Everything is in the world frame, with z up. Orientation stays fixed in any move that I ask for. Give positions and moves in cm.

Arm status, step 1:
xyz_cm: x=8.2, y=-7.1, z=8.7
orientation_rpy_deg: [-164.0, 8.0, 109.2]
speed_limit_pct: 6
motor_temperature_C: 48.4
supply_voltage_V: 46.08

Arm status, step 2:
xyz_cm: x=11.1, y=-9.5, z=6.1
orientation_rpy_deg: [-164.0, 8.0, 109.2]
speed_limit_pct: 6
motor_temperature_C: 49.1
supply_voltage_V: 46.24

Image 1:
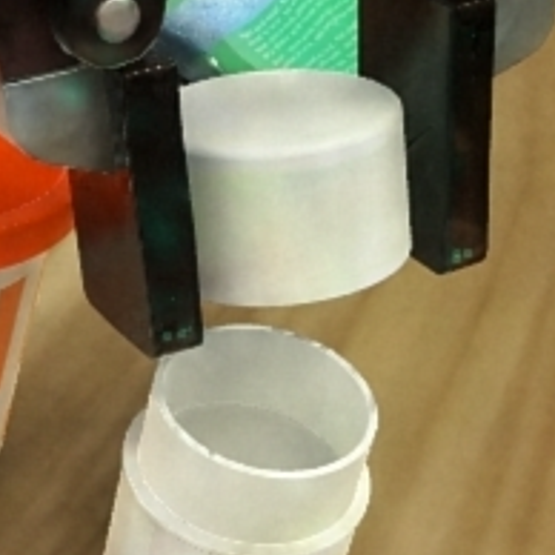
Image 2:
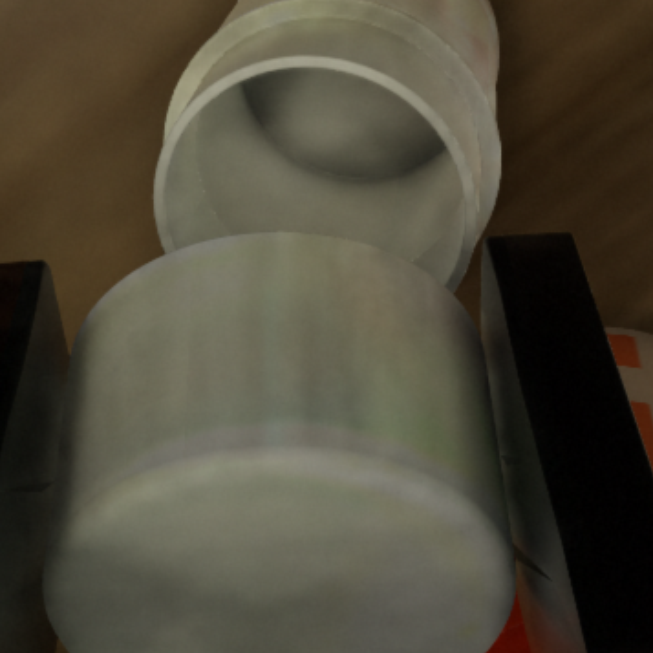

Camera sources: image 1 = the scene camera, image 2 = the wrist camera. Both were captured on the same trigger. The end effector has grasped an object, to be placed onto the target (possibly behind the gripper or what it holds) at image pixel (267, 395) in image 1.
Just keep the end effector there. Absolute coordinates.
x=11.1, y=-9.5, z=6.1

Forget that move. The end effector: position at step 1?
x=8.2, y=-7.1, z=8.7

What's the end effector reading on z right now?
6.1 cm

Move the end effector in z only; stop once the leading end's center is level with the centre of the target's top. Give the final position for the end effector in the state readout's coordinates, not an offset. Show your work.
Now at x=11.1, y=-9.5, z=6.1
Move by x=0.0, y=0.0, z=-1.9
x: 11.1 + 0.0 = 11.1
y: -9.5 + 0.0 = -9.5
z: 6.1 - 1.9 = 4.2
Answer: x=11.1, y=-9.5, z=4.2
